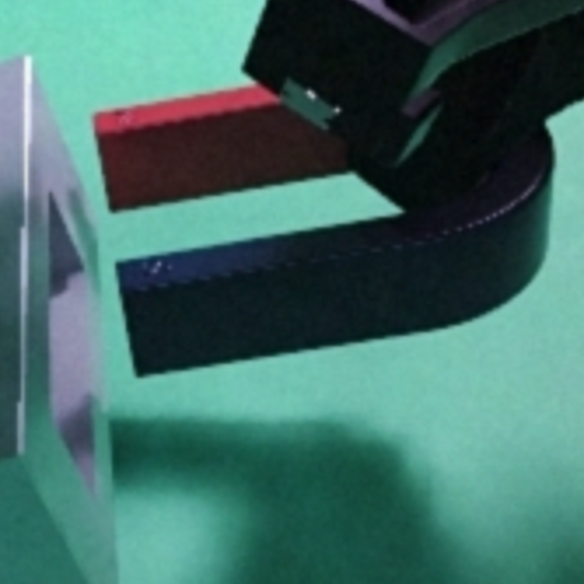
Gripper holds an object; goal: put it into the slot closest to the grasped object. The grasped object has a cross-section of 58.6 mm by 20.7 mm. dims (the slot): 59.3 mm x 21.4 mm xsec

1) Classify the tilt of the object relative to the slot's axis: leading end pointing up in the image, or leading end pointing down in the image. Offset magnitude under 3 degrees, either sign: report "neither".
Up

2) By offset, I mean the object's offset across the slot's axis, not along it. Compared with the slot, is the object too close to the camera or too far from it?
Too far

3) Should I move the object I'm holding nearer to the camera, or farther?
I should move it nearer.

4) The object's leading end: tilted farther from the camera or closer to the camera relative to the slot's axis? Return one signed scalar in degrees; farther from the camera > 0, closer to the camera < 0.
-8

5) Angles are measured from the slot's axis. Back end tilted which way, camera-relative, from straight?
Away from the camera.
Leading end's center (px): (109, 235)
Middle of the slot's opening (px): (70, 332)
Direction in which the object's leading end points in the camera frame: [-0.98, 0.17, 0.07]
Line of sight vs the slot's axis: 78 degrees
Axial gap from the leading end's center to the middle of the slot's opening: 7.8 mm
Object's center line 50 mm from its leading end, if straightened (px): (373, 159)
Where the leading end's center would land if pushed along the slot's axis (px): (70, 247)
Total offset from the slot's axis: 25.5 mm
